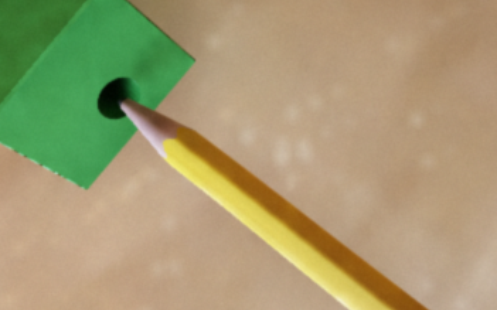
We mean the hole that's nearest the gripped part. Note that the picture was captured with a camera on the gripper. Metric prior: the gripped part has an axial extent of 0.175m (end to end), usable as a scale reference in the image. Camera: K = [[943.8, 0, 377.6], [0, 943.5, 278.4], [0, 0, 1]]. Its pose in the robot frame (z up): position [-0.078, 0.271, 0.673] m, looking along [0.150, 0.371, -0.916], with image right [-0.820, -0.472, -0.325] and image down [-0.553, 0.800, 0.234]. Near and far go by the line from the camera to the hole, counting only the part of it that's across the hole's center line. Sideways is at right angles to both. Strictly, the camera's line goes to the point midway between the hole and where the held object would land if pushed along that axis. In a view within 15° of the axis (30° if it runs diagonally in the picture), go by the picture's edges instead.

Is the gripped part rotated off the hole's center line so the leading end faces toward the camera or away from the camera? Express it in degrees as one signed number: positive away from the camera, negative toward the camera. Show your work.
If it were straight, the gripped part would be seen about 45° from end-on
It's seen about 46° from end-on
Its tail end leans 46 - 45 = 1° away from the camera, so its leading end points toward the camera
Answer: -1

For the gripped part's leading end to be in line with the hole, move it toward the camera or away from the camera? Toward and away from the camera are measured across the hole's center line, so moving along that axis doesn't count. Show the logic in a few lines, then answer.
Leading end at [121, 100], hole at [119, 98]
Gap along the axis ≈ 2.7 mm
Pushed straight in, it lands at [113, 92]
Its miss has a component of 9.0 px toward the camera
Scale that way ≈ 4.35 px/mm
Offset = 9.0 / 4.35 = 2.1 mm
Answer: Away

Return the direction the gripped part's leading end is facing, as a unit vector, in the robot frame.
[0.95, 0.06, -0.30]

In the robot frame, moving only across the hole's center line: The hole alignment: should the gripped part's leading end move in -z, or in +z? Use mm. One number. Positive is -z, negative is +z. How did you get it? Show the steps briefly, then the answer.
Move down in the image ≈ 0.0 mm, along [0.16, 0.88, 0.44]
Move away from the camera ≈ 2.1 mm, along [-0.30, 0.47, -0.83]
z: 0.0 × 0.44 + 2.1 × -0.83 = -1.7 mm
Answer: 1.7

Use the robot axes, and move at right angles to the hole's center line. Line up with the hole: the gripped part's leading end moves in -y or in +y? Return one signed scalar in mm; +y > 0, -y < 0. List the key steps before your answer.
Move down in the image ≈ 0.0 mm, along [0.16, 0.88, 0.44]
Move away from the camera ≈ 2.1 mm, along [-0.30, 0.47, -0.83]
y: 0.0 × 0.88 + 2.1 × 0.47 = 1.0 mm
Answer: 1.0

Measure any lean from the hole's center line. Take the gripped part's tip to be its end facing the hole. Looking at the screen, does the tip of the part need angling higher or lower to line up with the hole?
Higher

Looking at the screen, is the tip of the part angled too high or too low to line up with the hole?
Too low

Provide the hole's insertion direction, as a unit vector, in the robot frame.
[0.94, 0.00, -0.34]

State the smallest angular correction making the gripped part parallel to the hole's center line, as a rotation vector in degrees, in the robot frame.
[-1, 2, -3]
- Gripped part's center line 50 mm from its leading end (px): [323, 259]
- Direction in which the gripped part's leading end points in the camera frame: [-0.71, -0.55, 0.44]
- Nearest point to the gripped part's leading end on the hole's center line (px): [127, 106]
